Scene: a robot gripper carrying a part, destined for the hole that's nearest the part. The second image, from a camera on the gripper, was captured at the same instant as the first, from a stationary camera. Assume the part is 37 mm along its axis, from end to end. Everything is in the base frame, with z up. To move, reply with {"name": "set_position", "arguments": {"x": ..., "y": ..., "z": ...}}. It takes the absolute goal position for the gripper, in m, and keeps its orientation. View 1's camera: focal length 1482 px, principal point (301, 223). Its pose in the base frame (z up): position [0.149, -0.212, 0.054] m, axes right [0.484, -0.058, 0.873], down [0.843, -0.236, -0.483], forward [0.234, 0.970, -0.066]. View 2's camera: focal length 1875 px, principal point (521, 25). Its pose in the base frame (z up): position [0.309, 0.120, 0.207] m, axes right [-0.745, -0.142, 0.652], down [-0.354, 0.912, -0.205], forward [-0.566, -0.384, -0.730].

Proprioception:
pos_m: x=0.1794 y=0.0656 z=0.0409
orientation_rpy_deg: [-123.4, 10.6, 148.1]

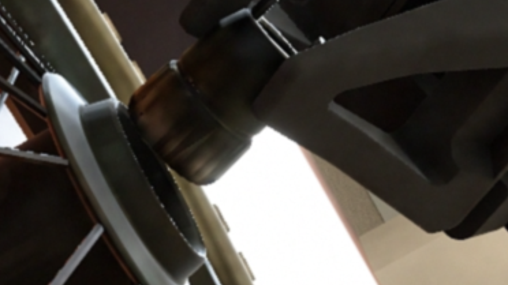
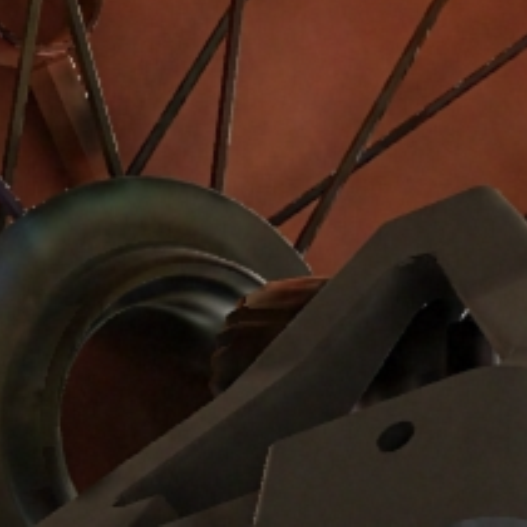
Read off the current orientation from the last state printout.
[-123.4, 10.6, 148.1]

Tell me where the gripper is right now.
x=0.1794 y=0.0656 z=0.0409

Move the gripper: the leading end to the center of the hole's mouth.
{"name": "set_position", "arguments": {"x": 0.1854, "y": 0.0706, "z": 0.0361}}
